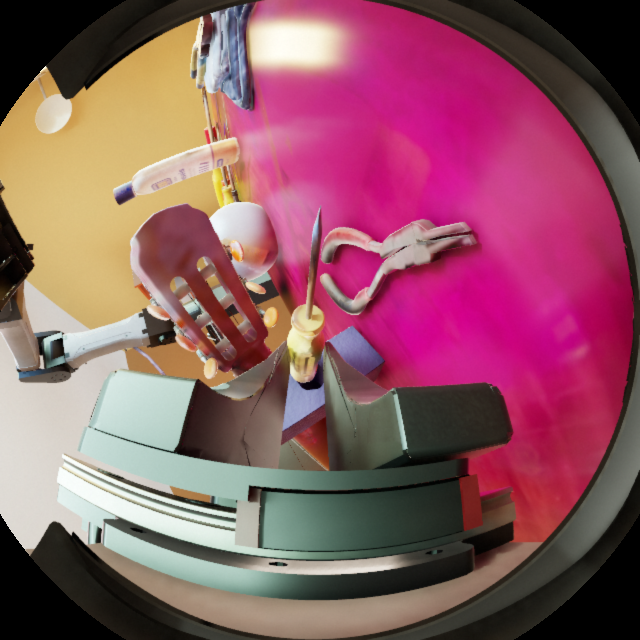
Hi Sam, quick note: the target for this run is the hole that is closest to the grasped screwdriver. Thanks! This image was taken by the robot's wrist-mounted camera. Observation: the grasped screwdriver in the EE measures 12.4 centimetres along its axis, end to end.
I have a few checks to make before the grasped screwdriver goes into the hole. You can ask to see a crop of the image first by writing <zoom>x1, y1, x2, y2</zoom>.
<zoom>240, 300, 340, 400</zoom>
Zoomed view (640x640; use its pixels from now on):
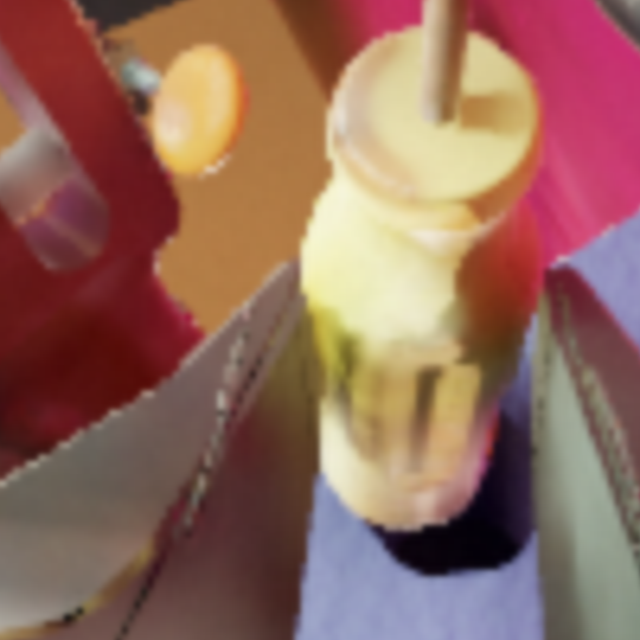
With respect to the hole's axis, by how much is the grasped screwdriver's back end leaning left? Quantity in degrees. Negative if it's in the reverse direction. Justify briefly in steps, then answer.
Leading end at (404, 456)
50 mm back along its center line: (426, 224)
If it were straight, that would be at (373, 203)
The difference has a component of 51.1 px right
At about 12.54 px/mm, that's 51.1 / 12.54 = 4.1 mm
Its back end leans asin(4.1 / 50) = 5° that way, so its leading end points left
=> -5
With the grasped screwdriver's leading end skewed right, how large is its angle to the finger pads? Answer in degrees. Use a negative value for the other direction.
-3
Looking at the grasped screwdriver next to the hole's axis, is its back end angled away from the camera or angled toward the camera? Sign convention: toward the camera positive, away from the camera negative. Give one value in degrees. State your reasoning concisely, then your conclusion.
Leading end at (404, 456)
50 mm back along its center line: (426, 224)
If it were straight, that would be at (373, 203)
The difference has a component of 24.4 px toward the camera
At about 10.6 px/mm, that's 24.4 / 10.6 = 2.3 mm
Its back end leans asin(2.3 / 50) = 3° that way, so its leading end points away from the camera
=> +3
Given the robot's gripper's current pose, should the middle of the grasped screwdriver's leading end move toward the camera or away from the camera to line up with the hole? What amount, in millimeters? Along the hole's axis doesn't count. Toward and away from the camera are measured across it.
3.4 mm toward
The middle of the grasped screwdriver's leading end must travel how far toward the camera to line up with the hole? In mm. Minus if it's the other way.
+3.4
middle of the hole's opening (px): (453, 487)
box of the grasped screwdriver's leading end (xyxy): [323, 384, 485, 531]
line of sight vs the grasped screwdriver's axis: 22 degrees
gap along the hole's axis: 1.7 mm
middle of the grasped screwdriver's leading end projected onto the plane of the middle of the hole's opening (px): (405, 463)
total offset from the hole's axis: 5.9 mm
